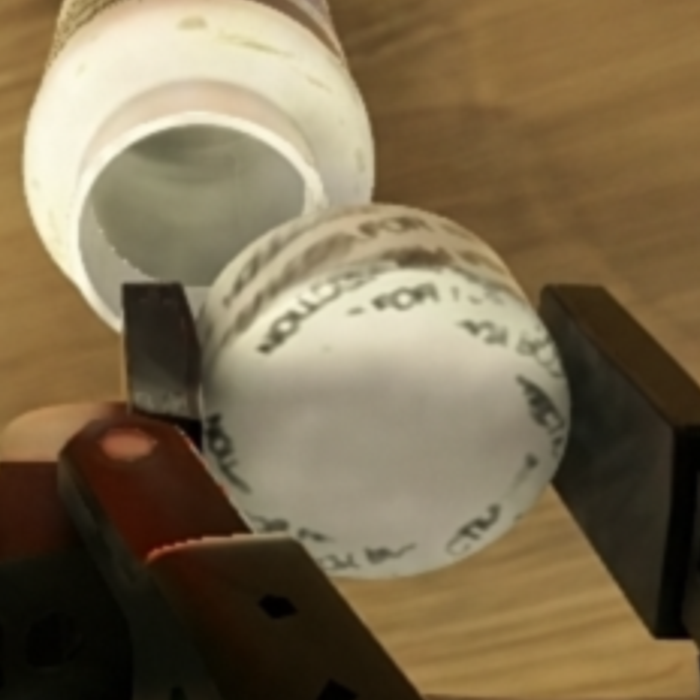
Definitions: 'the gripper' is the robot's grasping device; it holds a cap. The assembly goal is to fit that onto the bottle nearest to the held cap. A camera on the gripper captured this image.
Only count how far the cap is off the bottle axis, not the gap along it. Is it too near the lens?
No
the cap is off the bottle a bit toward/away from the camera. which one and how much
away, 15 mm
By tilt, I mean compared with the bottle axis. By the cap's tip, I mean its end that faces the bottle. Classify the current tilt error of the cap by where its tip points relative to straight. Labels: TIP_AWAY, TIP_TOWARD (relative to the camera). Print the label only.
TIP_TOWARD
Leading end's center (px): (357,346)
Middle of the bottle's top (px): (199,239)
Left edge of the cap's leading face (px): (192,371)
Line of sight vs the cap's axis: 34°
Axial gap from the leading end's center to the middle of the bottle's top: 3 mm
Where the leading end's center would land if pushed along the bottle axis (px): (354,335)
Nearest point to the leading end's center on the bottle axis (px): (199,249)
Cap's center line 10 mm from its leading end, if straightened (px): (368,391)
